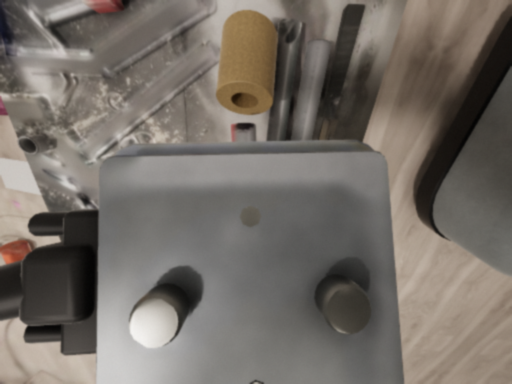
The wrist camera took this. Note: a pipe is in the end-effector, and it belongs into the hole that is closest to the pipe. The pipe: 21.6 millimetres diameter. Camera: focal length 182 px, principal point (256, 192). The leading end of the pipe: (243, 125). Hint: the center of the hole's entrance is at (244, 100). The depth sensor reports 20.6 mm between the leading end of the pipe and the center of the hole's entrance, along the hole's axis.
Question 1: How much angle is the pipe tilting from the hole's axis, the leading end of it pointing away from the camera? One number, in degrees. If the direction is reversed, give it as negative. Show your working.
If it were straight, the pipe would be seen about 66° from end-on
It's seen about 80° from end-on
Its back end leans 80 - 66 = 14° farther from the camera, so its leading end points closer to the camera
Answer: -14

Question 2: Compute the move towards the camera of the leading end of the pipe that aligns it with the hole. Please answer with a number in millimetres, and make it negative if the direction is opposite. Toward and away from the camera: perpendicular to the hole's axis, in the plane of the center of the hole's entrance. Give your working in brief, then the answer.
Leading end at (243, 125), hole at (244, 100)
Gap along the axis ≈ 20.6 mm
Pushed straight in, it lands at (245, 102)
Its miss has a component of 1.1 px farther from the camera
Scale that way ≈ 0.65 px/mm
Offset = 1.1 / 0.65 = 1.7 mm
Answer: 1.7

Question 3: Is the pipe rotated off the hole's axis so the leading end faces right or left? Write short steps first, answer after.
Leading end at (243, 125)
10 mm back along its center line: (243, 137)
If it were straight, that would be at (242, 136)
The difference has a component of 1.6 px right
At about 1.17 px/mm, that's 1.6 / 1.17 = 1.4 mm
Its back end leans asin(1.4 / 10) = 8° that way, so its leading end points left
Answer: left
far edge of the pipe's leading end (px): (242, 127)
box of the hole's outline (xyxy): [231, 92, 258, 108]
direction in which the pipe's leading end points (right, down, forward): [-0.04, -0.98, -0.18]
